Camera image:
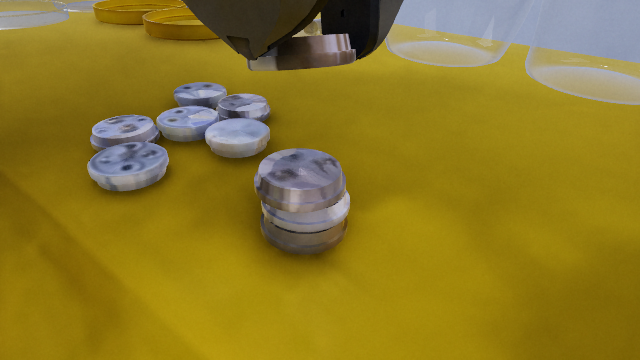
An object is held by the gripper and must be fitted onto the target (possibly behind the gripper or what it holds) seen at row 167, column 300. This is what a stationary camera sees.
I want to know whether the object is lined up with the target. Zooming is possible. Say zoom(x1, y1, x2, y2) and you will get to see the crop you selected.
zoom(180, 0, 420, 240)
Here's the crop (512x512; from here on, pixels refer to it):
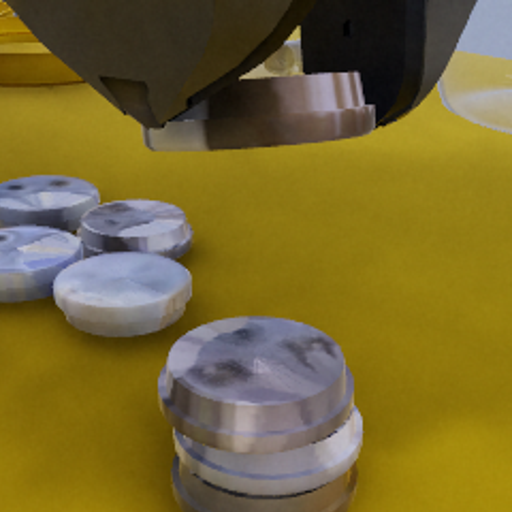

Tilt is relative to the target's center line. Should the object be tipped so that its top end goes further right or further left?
right

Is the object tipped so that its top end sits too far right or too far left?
left

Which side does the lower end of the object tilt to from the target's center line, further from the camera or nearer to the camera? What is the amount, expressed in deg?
13 degrees nearer

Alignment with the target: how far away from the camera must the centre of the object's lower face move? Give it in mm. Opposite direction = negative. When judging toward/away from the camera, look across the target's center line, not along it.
0
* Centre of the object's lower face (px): [259, 140]
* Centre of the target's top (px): [256, 356]
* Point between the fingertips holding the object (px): [261, 153]
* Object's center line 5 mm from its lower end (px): [256, 94]
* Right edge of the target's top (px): [345, 357]
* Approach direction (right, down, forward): [-0.03, 0.85, 0.53]
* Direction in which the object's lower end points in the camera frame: [0.07, 0.94, 0.33]

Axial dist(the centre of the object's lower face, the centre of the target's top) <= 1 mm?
No
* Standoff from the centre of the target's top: 28 mm
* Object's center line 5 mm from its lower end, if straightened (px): [260, 95]
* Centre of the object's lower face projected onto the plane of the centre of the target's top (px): [258, 356]
